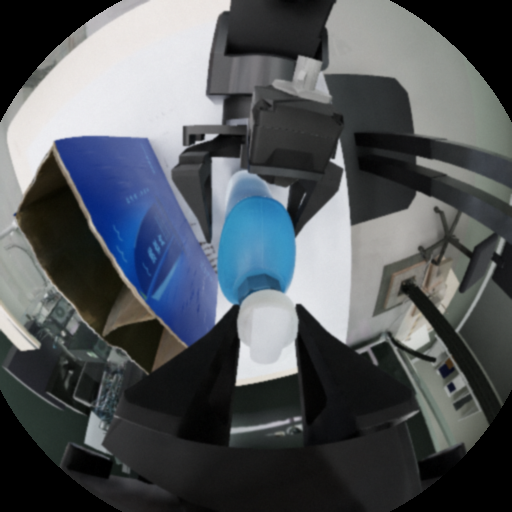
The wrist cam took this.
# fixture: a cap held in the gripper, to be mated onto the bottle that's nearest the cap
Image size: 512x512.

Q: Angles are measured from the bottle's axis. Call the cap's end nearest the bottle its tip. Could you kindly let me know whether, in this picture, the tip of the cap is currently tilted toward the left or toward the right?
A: The tip is tilted toward the right.

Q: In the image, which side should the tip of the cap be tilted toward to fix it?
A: Left

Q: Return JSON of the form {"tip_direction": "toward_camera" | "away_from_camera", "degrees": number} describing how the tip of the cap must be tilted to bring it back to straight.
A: {"tip_direction": "toward_camera", "degrees": 15}

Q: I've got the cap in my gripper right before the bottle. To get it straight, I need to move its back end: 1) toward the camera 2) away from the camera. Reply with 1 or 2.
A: 2

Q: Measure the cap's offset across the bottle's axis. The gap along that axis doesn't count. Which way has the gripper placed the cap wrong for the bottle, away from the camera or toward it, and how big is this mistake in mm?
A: Away from the camera, 4.3 mm.

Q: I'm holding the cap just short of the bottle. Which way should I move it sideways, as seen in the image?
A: Left.

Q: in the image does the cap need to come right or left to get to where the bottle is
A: left

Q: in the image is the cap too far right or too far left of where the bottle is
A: too far right
